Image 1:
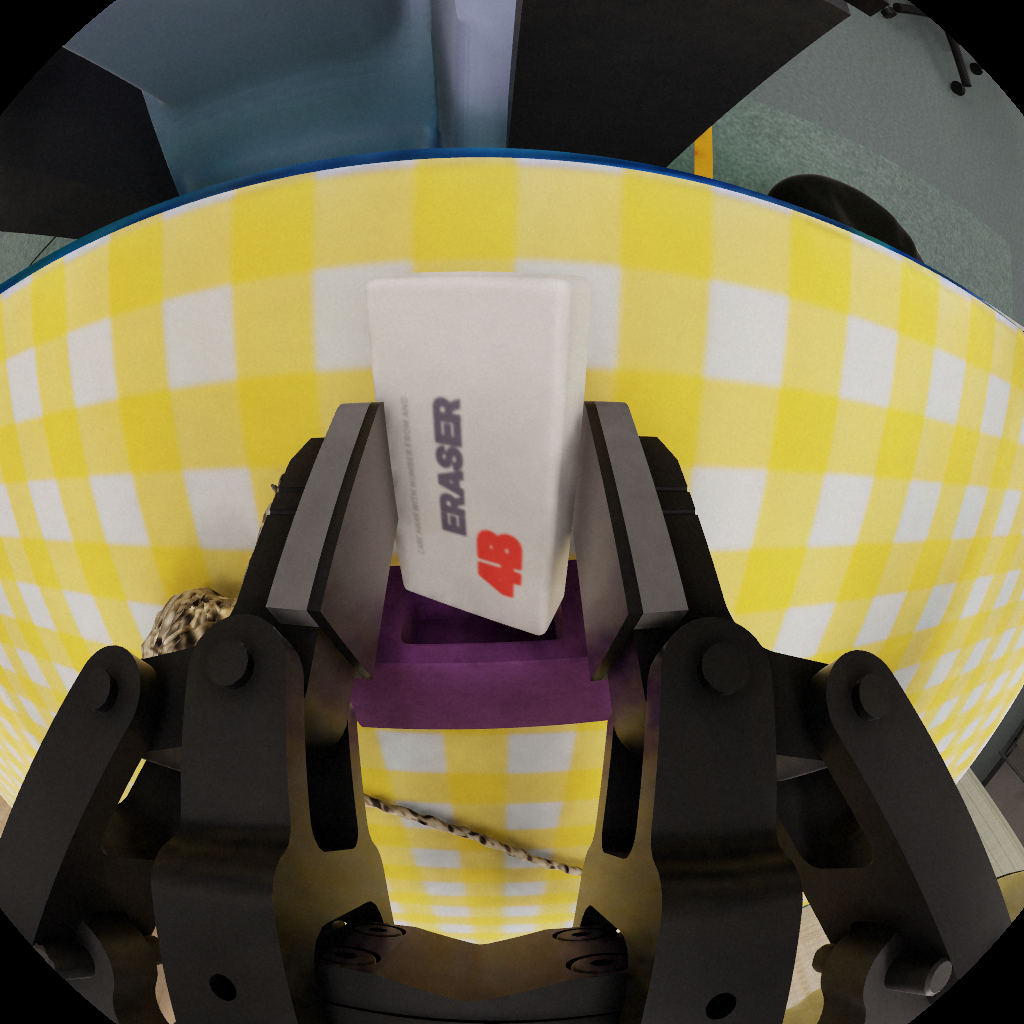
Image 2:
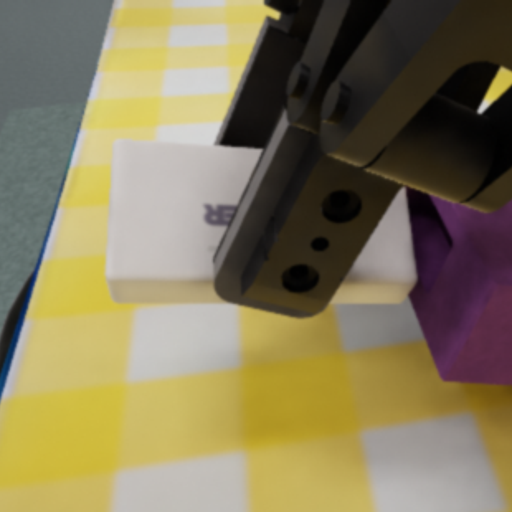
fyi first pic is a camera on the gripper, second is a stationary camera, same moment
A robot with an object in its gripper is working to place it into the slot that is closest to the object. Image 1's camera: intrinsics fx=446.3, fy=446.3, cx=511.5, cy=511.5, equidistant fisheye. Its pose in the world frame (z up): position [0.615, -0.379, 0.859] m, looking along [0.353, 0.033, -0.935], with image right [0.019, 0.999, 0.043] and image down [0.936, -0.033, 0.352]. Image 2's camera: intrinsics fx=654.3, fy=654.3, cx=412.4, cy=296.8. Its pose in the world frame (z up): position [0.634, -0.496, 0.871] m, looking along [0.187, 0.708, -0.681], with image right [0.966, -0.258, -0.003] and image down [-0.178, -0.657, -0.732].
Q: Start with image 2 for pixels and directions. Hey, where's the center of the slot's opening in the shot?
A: [419, 225]
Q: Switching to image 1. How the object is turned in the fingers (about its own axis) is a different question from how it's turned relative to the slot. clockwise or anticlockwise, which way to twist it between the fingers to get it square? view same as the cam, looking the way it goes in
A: anticlockwise
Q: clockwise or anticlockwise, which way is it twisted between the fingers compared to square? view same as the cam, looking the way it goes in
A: clockwise
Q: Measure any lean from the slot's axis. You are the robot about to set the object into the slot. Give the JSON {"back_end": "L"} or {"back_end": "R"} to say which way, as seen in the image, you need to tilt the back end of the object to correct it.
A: {"back_end": "L"}
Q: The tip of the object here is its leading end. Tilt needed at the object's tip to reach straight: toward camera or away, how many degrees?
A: Away, 9°
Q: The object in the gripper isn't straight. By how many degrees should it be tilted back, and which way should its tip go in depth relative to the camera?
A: 9°, tip away from the camera
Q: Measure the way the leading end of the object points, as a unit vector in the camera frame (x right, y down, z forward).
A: [-0.01, 0.83, 0.55]
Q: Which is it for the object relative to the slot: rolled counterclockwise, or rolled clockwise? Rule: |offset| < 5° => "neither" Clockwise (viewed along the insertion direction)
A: Clockwise
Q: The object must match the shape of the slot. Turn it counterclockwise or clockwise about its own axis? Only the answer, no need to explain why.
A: Counterclockwise
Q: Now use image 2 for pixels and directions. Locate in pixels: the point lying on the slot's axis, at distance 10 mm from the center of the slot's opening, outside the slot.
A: [378, 218]
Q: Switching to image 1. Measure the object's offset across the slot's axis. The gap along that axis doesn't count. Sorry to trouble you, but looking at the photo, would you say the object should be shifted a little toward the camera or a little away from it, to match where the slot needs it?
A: toward
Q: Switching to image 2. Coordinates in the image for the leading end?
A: [403, 231]
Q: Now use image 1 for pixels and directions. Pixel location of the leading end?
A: [482, 594]
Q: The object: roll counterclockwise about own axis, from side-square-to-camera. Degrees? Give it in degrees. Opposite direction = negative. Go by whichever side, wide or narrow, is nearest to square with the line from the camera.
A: -28
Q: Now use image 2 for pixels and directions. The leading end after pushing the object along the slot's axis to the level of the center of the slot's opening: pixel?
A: [415, 233]
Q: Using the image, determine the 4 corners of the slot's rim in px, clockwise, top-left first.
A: [412, 161], [454, 243], [427, 296], [391, 210]
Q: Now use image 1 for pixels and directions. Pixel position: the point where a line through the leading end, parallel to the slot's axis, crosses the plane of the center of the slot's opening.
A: [483, 603]
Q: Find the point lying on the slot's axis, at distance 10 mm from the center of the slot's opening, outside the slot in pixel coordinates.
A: [479, 582]
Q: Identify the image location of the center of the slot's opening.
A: [482, 613]
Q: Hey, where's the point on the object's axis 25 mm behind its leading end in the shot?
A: [478, 486]
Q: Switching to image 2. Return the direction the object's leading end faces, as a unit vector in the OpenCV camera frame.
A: [0.95, 0.00, 0.32]
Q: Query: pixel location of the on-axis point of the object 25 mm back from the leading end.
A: [289, 226]
